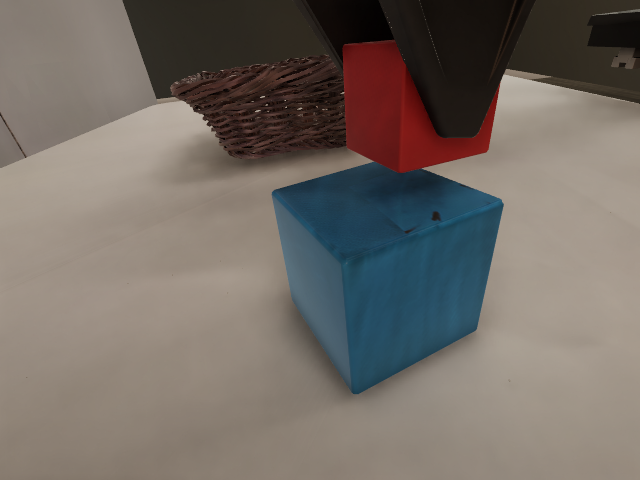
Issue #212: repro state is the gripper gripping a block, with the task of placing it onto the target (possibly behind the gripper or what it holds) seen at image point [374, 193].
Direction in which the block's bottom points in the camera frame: [0.07, 0.85, 0.52]
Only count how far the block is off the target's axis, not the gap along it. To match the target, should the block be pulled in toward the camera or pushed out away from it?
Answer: Pulled in
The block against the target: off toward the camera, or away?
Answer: away
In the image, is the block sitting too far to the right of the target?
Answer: Yes
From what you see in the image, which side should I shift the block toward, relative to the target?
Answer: The left
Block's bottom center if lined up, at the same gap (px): (373, 162)
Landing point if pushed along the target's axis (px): (411, 181)
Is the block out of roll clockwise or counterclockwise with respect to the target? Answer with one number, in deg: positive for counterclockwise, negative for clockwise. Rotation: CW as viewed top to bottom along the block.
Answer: -2.2
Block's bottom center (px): (412, 150)
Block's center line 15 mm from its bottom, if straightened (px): (414, 96)
